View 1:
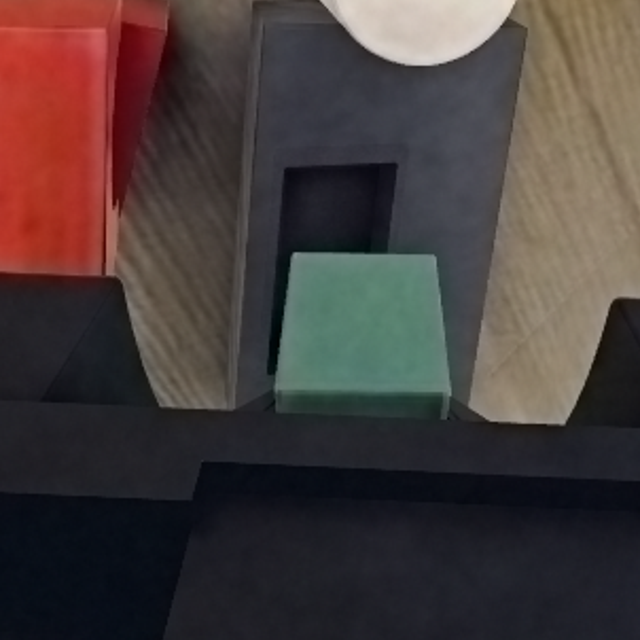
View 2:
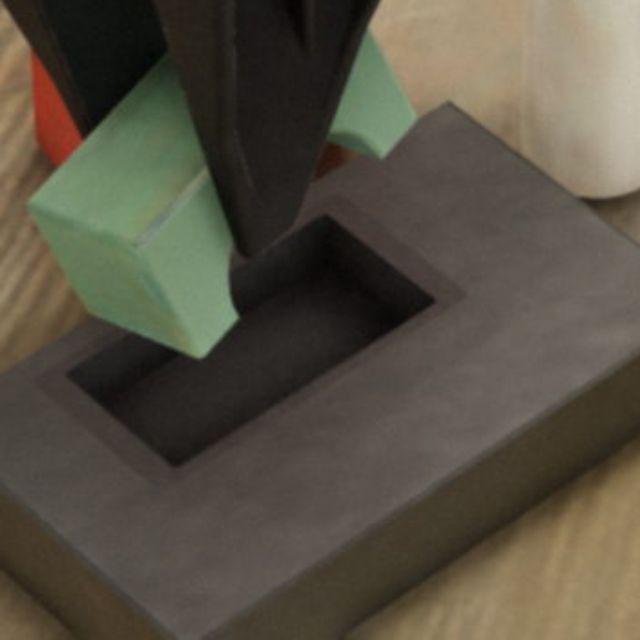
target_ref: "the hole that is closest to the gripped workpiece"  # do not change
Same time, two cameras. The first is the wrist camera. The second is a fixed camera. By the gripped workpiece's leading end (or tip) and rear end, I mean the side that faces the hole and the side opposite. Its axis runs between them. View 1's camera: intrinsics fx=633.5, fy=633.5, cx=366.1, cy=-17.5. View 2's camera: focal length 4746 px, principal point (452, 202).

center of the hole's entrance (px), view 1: (331, 269)
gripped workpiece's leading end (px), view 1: (361, 344)
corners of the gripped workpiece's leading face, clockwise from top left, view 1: (291, 249), (435, 252), (418, 423), (298, 421)
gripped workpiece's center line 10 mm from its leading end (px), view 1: (360, 389)
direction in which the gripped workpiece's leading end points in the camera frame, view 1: [0.00, -0.45, 0.89]
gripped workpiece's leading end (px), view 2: (254, 216)
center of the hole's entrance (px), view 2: (252, 337)
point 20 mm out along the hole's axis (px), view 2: (249, 257)
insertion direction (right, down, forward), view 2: [-0.01, 0.72, 0.69]
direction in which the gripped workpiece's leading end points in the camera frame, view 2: [0.36, 0.68, 0.64]
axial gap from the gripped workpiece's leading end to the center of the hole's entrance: 28.9 mm
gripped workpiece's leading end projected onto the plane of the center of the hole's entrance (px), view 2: (257, 332)
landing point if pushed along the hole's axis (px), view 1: (331, 264)

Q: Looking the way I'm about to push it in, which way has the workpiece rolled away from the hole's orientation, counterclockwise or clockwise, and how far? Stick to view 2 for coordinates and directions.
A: Counterclockwise, 6.8°.

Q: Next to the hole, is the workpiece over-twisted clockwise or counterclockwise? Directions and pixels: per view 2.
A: counterclockwise

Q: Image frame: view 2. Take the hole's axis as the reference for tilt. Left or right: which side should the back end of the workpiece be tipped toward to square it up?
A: Right

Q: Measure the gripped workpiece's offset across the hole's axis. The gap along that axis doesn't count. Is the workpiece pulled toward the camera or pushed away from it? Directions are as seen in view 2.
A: pushed

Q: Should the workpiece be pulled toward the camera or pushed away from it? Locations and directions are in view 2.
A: pulled

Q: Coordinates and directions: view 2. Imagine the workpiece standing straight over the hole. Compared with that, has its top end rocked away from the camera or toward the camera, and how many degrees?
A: Away from the camera, 1.5 degrees.

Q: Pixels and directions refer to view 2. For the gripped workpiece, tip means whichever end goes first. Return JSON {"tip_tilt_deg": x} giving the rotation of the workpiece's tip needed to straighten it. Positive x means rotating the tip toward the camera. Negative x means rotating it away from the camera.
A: {"tip_tilt_deg": -1.5}

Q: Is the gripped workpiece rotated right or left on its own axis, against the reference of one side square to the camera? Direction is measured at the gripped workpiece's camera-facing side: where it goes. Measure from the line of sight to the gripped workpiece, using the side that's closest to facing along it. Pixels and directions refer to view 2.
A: right

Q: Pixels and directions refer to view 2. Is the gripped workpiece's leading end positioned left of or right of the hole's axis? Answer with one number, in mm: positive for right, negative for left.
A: 1.0

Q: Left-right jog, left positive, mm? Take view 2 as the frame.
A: 1.0 mm

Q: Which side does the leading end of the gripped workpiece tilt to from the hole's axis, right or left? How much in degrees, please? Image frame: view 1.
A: 19.4 degrees right
